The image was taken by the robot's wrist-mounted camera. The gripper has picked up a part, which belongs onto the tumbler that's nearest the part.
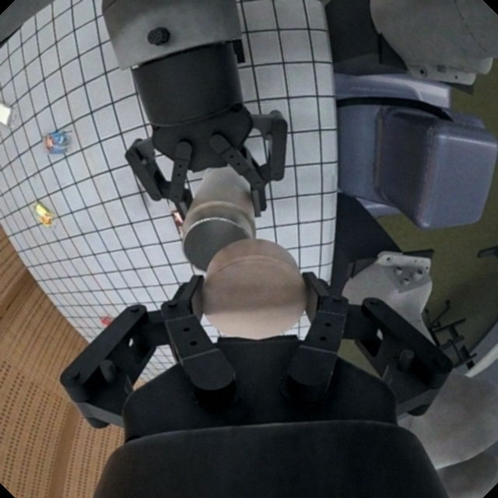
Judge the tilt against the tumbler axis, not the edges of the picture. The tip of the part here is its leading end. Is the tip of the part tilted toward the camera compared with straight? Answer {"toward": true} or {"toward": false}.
{"toward": false}
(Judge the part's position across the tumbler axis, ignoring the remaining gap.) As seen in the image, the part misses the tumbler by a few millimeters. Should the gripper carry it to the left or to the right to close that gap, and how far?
To the left, 27.1 mm
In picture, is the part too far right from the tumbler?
Yes
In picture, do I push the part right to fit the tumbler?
No
